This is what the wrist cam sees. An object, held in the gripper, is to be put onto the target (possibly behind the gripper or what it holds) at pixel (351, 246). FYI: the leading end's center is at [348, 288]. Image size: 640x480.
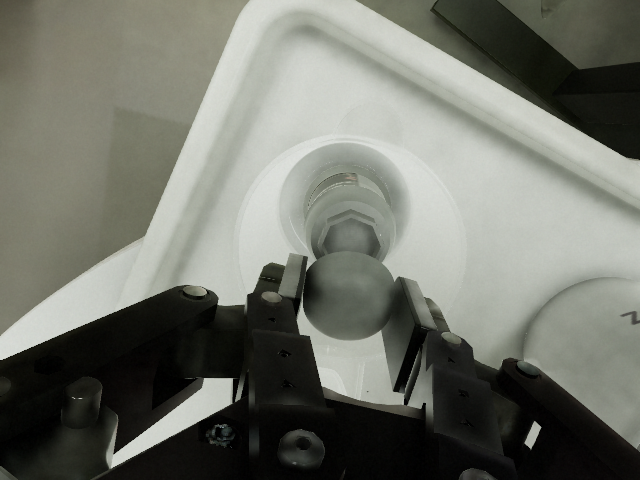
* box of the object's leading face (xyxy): [302, 251, 395, 322]
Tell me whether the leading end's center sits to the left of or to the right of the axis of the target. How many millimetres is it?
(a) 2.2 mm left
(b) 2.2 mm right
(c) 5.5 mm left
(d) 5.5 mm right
a
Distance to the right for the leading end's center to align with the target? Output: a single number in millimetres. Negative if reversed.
2.2
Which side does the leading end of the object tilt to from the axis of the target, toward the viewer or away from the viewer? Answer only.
toward
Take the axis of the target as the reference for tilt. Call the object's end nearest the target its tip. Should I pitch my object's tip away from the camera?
Yes.
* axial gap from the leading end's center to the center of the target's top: 21.7 mm
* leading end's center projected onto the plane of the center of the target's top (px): [347, 267]
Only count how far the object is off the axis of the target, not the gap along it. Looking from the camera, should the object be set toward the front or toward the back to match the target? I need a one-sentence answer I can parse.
It should be set toward the front.
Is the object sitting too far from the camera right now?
Yes
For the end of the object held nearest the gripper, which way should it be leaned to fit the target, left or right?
right
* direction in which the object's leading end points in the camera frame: [0.10, -0.57, 0.82]
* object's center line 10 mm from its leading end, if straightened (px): [349, 300]
